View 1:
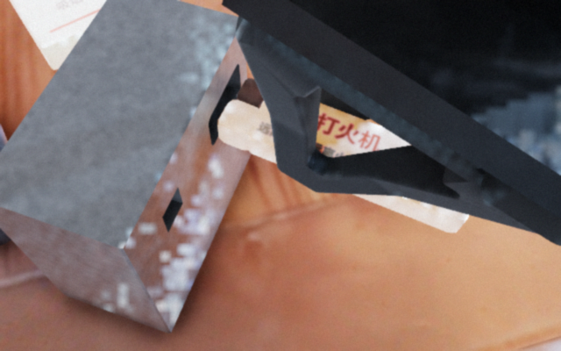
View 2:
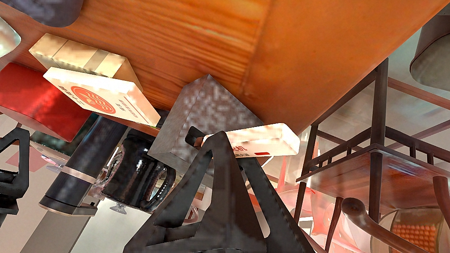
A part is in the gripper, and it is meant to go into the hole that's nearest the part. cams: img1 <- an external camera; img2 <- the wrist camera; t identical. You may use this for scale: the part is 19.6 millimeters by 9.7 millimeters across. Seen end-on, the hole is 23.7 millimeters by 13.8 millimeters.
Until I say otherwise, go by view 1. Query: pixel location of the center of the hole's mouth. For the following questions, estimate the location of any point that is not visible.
(225, 104)

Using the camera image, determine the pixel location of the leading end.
(229, 106)

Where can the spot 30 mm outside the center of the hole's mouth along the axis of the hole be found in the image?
(320, 133)

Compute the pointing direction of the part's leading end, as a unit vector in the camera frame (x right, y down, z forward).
[-0.92, -0.37, 0.14]

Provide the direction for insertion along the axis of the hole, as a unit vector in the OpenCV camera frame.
[-0.94, -0.29, 0.16]

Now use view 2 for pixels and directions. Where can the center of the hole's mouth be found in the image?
(199, 140)

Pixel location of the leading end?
(203, 148)

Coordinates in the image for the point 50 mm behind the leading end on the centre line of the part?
(257, 142)

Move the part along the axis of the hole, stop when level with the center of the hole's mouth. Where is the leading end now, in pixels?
(200, 148)

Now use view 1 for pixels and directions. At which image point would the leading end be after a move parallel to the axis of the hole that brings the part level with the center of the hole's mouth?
(220, 103)

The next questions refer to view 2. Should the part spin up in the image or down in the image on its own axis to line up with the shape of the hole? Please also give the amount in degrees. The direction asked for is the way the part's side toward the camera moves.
Up, 1 deg

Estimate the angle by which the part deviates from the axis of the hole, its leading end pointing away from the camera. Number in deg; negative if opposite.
-5

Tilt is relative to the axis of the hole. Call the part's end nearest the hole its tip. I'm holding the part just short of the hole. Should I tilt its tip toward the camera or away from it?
Away from the camera.

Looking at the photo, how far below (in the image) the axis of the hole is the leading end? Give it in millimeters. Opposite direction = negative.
5.7

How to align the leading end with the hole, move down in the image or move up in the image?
Up

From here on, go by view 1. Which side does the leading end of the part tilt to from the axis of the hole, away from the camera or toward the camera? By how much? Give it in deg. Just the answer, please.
Toward, 1 deg
